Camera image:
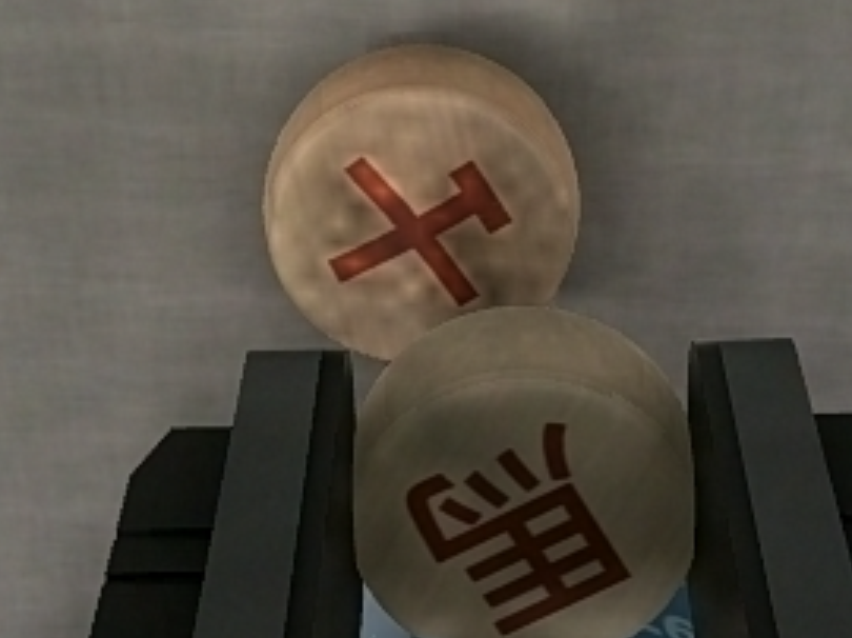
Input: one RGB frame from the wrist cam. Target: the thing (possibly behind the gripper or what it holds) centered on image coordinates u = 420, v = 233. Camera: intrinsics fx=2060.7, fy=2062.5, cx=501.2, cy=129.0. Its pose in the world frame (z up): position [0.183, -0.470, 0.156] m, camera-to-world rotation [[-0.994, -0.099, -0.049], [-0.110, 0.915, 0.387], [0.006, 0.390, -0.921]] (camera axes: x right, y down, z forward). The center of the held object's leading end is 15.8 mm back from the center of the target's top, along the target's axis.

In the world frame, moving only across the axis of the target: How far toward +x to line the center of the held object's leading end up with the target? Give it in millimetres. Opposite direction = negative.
8.8
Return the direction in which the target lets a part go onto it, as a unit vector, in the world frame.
[0.00, 0.00, -1.00]
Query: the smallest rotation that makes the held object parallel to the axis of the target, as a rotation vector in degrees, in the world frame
[0, 0, 0]
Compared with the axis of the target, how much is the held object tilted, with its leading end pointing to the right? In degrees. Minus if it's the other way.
0
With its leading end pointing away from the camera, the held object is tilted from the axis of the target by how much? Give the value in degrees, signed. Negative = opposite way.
0
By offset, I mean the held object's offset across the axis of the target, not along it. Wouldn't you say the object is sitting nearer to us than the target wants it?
No
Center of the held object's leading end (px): [521, 448]
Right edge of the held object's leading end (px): [689, 450]
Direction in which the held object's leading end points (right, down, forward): [-0.01, -0.39, 0.92]
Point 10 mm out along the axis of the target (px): [416, 292]
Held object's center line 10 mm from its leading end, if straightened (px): [523, 525]
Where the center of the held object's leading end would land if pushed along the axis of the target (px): [518, 343]
